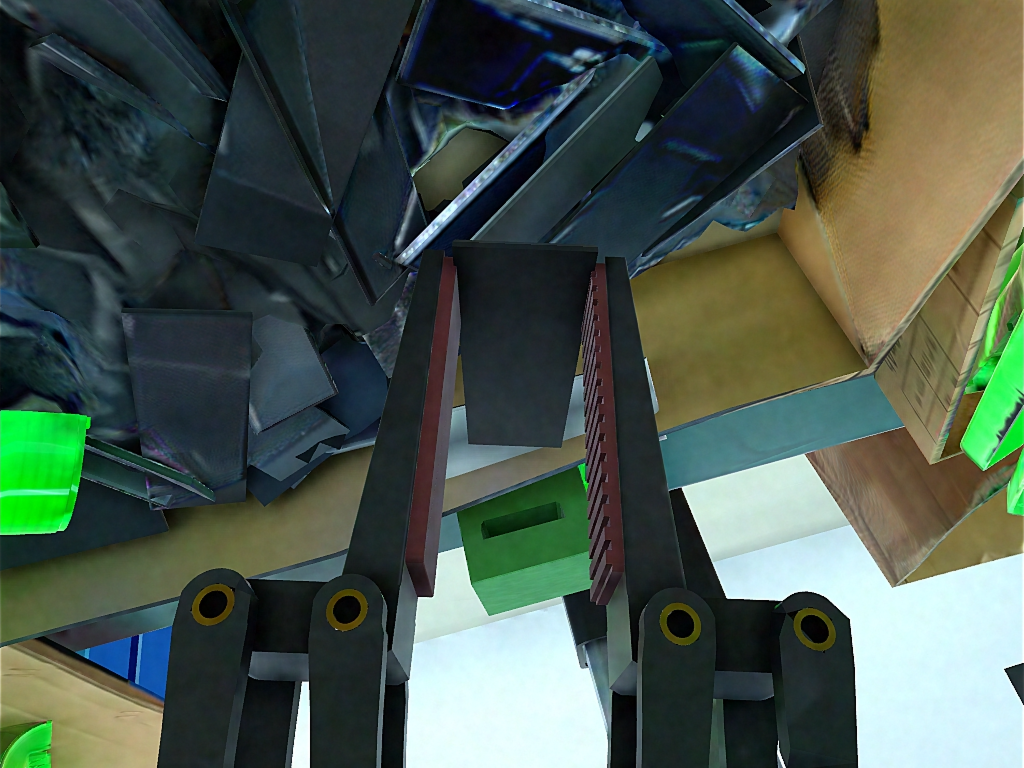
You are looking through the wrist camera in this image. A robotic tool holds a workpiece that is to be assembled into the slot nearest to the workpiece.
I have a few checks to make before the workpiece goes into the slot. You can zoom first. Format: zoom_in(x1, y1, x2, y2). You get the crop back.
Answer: zoom_in(310, 210, 740, 640)
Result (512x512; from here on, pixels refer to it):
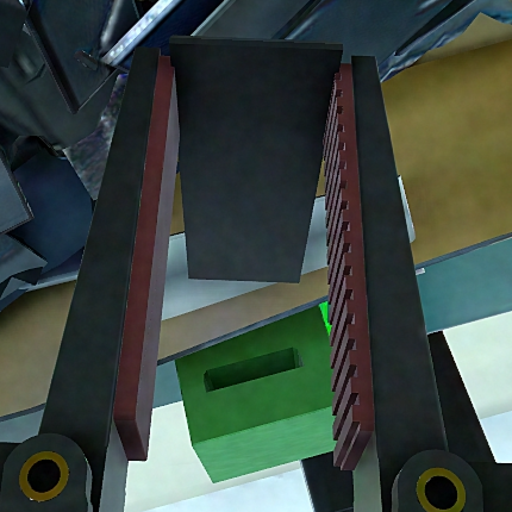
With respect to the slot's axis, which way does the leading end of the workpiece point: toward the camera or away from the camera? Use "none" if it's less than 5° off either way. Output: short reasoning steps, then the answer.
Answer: If it were straight, the workpiece would be seen about 28° from end-on
It's seen about 27° from end-on
Its tail end leans 28 - 27 = 1° toward the camera, so its leading end points away from the camera
So: none
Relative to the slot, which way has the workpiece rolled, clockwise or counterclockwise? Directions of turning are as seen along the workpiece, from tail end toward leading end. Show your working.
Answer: Across its leading end, its midline runs from (188, 274) to (299, 278)
Matched to the slot, that would run from (189, 287) to (297, 265)
So it's rolled about 15° clockwise
So: Clockwise
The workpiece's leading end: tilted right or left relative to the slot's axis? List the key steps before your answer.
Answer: Leading end at (244, 276)
50 mm back along its center line: (249, 176)
If it were straight, that would be at (221, 174)
The difference has a component of 26.4 px right
At about 4.42 px/mm, that's 26.4 / 4.42 = 6.0 mm
Its tail end leans asin(6.0 / 50) = 7° that way, so its leading end points left
So: Left
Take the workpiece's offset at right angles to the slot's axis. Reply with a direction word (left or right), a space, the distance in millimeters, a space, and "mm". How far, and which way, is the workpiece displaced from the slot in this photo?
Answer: right 4.1 mm
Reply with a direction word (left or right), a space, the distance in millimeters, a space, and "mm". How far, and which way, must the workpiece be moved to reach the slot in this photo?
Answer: left 4.1 mm
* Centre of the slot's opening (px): (252, 368)
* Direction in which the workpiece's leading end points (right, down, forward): [-0.02, 0.53, 0.85]
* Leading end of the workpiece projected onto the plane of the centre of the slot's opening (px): (264, 367)
